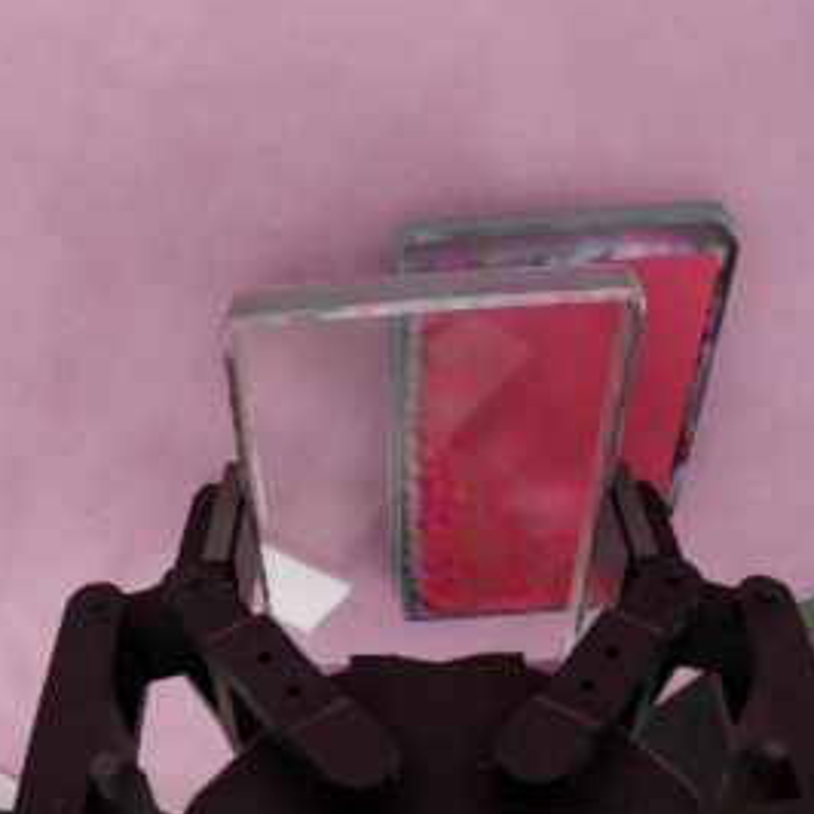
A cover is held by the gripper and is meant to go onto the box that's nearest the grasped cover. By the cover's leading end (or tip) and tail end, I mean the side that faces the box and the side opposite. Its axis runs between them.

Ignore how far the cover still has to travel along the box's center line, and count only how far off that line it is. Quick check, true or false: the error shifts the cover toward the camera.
True
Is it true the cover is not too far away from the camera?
Yes
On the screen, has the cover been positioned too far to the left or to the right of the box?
It has been positioned too far to the left.
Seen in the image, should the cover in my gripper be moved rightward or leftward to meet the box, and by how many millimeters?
Rightward, 31 mm
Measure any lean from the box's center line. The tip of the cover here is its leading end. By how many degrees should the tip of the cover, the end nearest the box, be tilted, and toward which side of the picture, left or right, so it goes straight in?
3° to the left
